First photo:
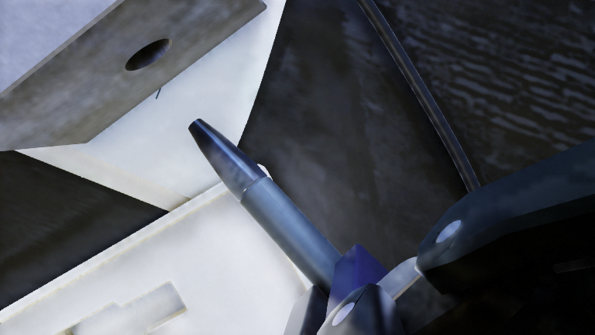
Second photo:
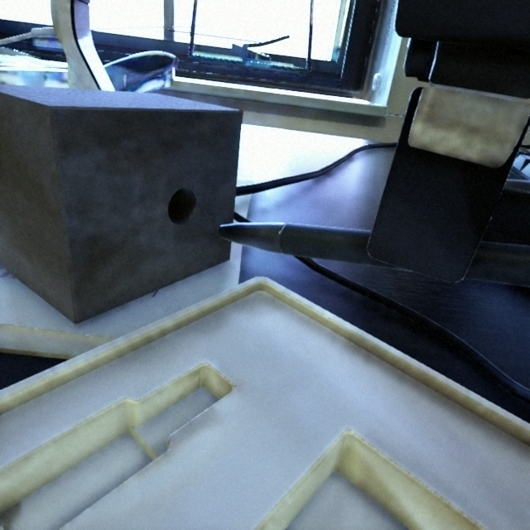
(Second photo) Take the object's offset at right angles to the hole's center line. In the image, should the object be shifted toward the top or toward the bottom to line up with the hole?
Toward the top
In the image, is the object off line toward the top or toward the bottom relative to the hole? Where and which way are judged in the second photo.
Toward the bottom
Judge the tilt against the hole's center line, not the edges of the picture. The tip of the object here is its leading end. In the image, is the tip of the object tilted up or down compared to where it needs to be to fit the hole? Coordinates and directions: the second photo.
down
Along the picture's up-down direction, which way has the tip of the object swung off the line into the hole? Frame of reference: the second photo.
Downward
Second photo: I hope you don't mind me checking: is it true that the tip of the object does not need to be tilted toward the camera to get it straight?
Yes
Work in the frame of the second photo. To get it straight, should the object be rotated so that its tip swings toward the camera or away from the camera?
Away from the camera
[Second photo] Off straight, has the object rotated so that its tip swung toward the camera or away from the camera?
Toward the camera
